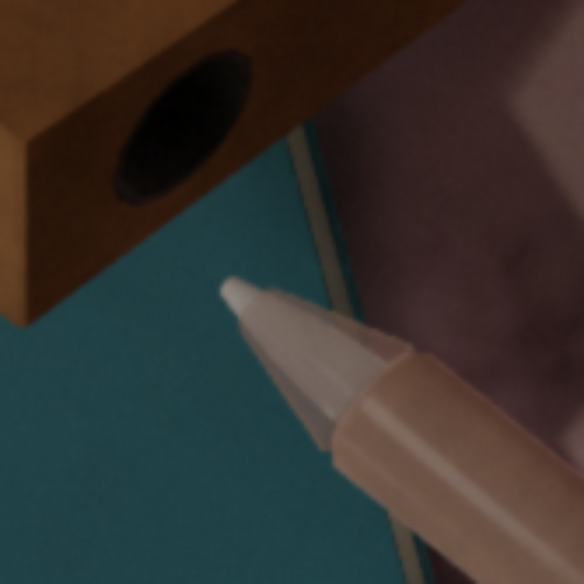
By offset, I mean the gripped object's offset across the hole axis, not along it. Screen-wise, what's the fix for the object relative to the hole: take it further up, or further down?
Take it further up on the screen.
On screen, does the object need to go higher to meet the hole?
Yes
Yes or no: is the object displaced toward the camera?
No
